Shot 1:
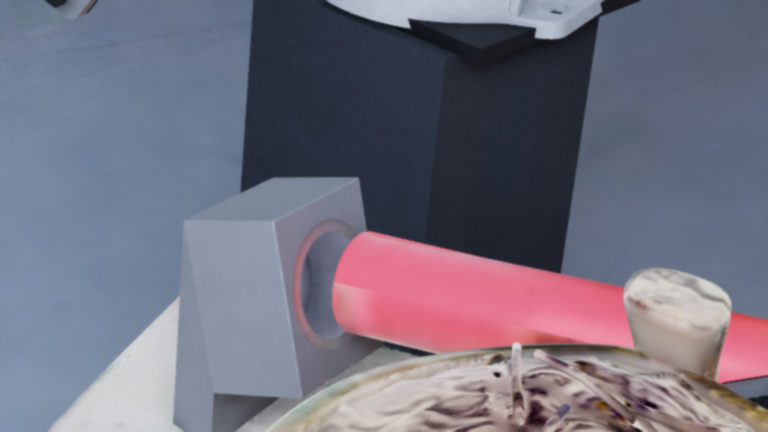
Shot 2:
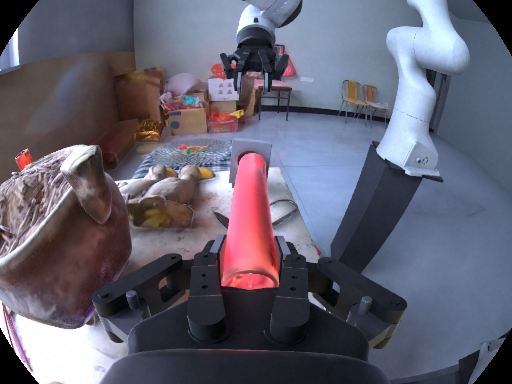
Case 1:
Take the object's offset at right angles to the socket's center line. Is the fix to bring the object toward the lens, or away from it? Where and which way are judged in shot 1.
Toward the lens, 3.4 mm.
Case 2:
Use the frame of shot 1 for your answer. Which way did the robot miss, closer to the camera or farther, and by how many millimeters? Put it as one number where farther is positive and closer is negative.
+3.4 mm
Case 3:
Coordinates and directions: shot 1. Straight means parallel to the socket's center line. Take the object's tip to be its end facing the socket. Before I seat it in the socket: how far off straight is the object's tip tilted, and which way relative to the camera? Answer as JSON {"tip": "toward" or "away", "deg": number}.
{"tip": "toward", "deg": 5}
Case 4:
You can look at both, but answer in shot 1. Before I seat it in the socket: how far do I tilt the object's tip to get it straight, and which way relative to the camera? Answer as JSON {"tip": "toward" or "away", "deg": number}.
{"tip": "away", "deg": 5}
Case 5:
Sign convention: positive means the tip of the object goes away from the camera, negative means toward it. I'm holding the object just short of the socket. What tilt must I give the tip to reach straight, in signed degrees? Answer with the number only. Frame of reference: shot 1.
5
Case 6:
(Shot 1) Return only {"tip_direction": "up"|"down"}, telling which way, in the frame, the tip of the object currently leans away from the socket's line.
{"tip_direction": "up"}
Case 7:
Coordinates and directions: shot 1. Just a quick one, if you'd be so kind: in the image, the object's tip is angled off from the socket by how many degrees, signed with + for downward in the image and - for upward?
-10°
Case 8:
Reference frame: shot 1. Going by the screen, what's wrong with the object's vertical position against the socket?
It's high
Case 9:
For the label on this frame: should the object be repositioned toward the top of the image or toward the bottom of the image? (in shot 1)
Bottom
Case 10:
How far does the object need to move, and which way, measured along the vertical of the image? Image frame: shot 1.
1.7 mm toward the bottom
